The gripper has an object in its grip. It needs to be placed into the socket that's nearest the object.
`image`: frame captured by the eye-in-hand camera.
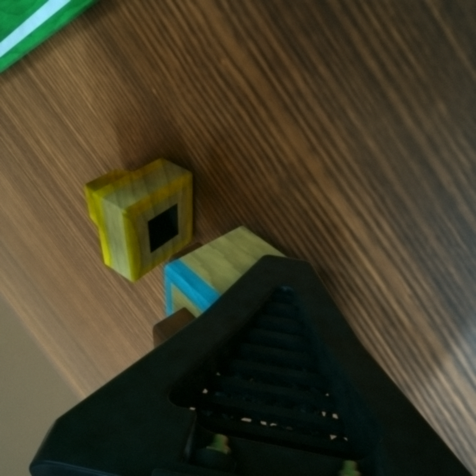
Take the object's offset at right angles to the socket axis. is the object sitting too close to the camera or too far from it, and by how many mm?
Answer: too far from the camera, 4.9 mm
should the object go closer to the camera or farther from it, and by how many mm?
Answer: closer to the camera, 4.9 mm
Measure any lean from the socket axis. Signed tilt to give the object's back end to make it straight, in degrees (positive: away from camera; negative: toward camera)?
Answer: +7°
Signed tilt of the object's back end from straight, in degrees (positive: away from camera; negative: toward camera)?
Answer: -7°
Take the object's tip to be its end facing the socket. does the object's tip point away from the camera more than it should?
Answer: yes
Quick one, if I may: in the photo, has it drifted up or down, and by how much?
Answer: Down, 6.3 mm
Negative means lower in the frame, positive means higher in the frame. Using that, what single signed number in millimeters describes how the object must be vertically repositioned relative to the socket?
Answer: +6.3 mm
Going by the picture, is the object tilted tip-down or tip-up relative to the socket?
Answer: tip-up
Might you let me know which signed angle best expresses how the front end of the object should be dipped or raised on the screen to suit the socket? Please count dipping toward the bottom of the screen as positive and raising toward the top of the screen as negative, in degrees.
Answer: +8°
